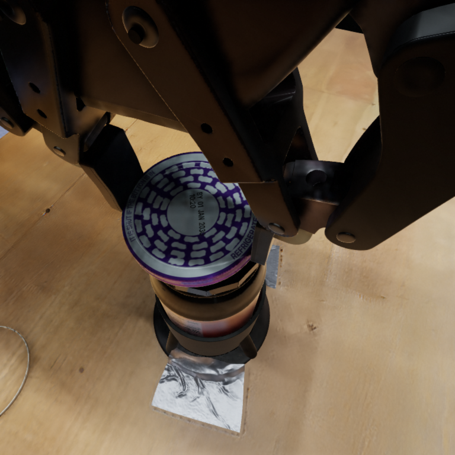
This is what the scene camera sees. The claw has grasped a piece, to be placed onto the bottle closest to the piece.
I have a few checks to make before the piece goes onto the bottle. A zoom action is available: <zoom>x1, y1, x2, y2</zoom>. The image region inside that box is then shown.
<zoom>80, 140, 350, 410</zoom>
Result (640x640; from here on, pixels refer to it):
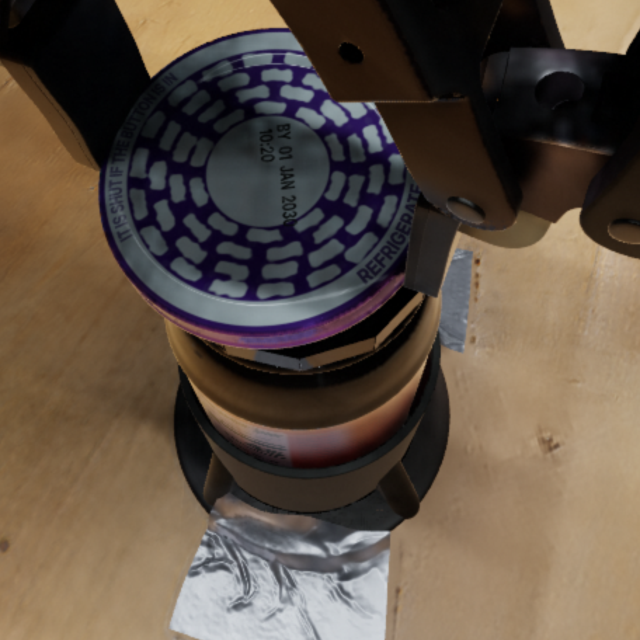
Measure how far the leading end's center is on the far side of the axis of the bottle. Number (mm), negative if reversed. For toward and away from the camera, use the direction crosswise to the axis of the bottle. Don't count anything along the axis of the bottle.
2.6
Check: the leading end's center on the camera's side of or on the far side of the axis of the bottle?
Far side
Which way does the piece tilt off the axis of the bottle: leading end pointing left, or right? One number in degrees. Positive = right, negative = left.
6
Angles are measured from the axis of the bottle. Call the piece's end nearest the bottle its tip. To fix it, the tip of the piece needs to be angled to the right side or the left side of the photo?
It needs to be angled to the left side.
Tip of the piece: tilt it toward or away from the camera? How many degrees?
Toward, 9°
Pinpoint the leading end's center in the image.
(273, 184)
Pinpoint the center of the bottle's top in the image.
(299, 225)
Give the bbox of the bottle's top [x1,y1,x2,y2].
[160, 121, 433, 357]
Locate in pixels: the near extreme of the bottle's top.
(315, 357)
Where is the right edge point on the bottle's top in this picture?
(434, 210)
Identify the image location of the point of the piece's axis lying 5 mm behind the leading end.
(269, 174)
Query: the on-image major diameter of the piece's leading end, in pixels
333 px
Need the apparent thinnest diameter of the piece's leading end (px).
296 px
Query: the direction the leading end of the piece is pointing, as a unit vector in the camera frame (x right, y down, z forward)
[0.06, 0.39, 0.92]
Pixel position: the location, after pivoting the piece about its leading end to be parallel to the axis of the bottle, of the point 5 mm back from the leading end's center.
(271, 170)
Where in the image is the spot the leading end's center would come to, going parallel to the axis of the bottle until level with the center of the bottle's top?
(277, 217)
